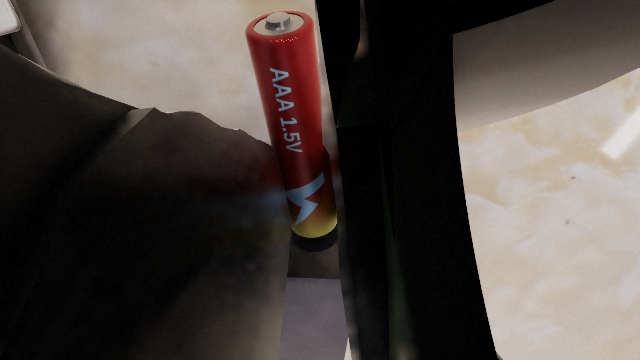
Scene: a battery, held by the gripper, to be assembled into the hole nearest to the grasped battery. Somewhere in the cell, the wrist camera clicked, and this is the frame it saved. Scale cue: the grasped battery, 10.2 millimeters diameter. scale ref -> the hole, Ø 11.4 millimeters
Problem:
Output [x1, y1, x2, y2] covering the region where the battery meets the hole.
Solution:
[150, 20, 450, 320]
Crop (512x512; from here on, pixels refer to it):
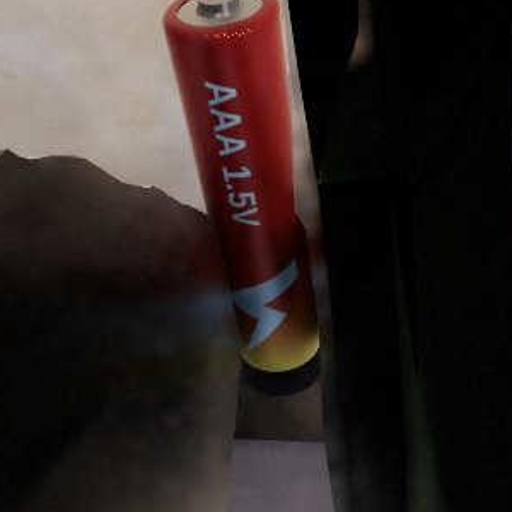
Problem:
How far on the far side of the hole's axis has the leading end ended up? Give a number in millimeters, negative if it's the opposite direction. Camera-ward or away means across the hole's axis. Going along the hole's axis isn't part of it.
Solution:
-1.8
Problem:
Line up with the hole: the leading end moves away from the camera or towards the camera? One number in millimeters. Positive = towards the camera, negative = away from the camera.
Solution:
-1.8
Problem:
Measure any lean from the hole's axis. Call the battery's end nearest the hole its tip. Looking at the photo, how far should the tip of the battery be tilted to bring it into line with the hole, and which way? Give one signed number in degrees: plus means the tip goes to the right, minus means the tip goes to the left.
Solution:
-8°
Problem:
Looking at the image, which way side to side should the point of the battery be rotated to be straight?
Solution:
Left
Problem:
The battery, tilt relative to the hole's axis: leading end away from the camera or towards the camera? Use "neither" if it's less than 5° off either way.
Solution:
neither
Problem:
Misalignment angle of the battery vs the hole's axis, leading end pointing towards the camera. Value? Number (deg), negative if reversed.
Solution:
+2
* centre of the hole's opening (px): (279, 360)
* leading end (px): (280, 342)
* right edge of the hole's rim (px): (322, 361)
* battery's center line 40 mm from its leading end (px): (226, 41)
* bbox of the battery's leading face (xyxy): [239, 313, 321, 375]
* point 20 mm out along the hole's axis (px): (283, 248)
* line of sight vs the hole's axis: 38°
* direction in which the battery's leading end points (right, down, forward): [0.11, 0.72, 0.68]
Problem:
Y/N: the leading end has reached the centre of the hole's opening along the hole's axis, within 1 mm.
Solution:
no
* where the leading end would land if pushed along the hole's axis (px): (279, 370)
